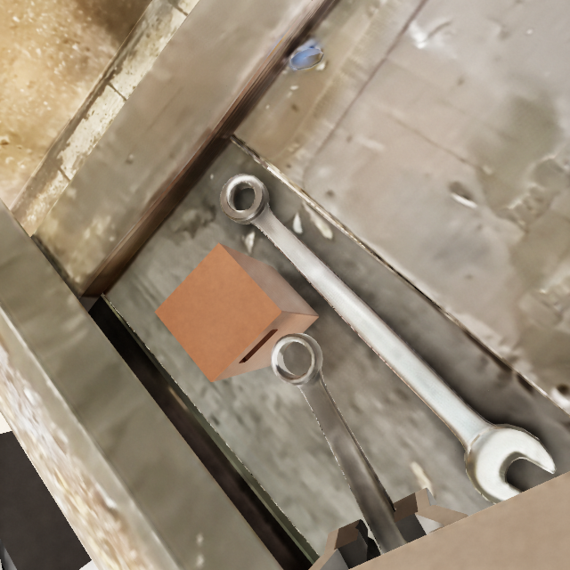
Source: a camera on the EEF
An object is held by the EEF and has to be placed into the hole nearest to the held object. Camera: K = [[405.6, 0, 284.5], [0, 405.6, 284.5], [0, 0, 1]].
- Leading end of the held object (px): (284, 336)
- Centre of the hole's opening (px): (258, 346)
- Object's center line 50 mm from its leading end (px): (341, 441)
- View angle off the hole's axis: 78 degrees
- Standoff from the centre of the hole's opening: 7.1 mm
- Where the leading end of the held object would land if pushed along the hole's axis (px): (274, 324)
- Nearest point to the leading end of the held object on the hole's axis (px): (268, 357)
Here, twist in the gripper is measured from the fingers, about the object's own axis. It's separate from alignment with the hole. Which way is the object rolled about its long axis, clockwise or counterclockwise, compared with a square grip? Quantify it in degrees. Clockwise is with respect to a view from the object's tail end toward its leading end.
Counterclockwise, 6 degrees
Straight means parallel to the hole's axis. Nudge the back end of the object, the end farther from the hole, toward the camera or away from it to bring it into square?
Toward the camera
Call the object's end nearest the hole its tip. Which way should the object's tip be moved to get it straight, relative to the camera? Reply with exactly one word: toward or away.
away
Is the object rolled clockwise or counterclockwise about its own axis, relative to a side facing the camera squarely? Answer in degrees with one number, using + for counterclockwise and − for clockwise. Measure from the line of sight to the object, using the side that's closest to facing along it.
20
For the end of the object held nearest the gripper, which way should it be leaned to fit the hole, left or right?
right
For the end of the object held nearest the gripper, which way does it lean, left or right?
left
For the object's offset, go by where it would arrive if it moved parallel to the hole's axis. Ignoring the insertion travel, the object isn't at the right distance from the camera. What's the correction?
Move it farther from the camera.
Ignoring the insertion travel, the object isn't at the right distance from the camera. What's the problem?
It's too close to the camera.
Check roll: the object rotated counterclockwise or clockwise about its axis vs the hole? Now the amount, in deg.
Counterclockwise, 4 degrees
